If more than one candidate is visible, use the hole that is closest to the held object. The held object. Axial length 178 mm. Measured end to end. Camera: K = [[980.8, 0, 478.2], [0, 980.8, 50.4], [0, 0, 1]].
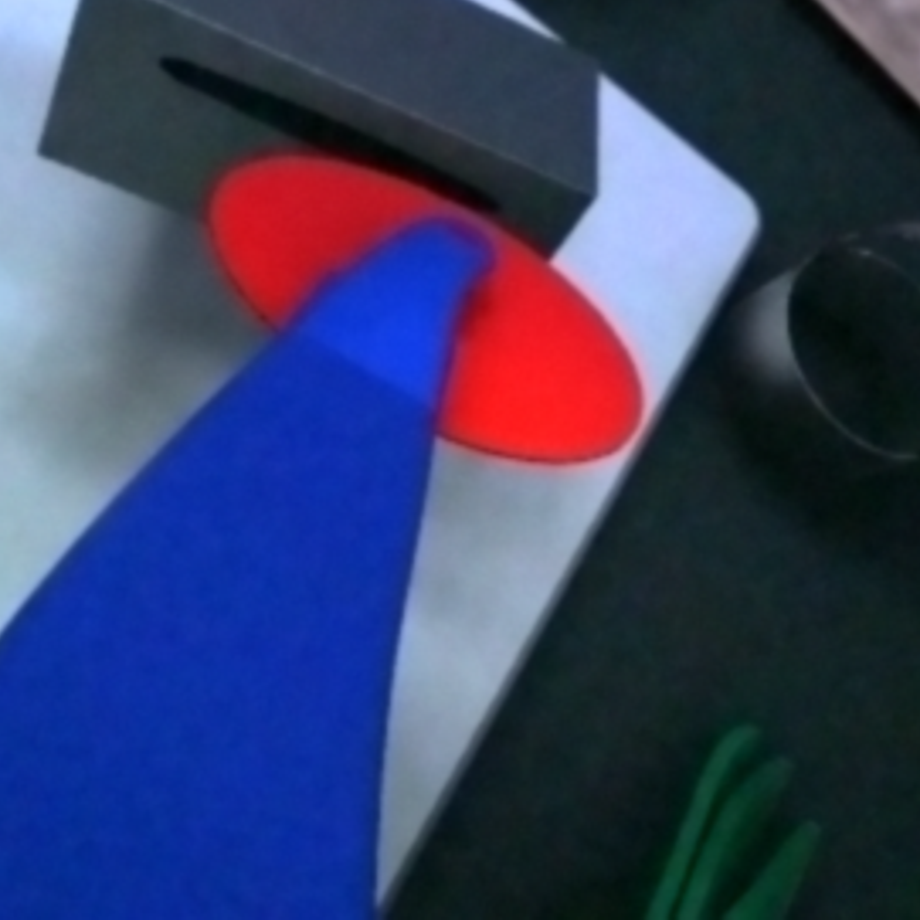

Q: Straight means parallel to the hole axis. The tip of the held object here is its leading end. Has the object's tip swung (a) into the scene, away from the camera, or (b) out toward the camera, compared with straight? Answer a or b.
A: a
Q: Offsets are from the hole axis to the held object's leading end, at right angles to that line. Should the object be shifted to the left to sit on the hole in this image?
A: Yes
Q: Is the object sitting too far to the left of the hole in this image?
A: No
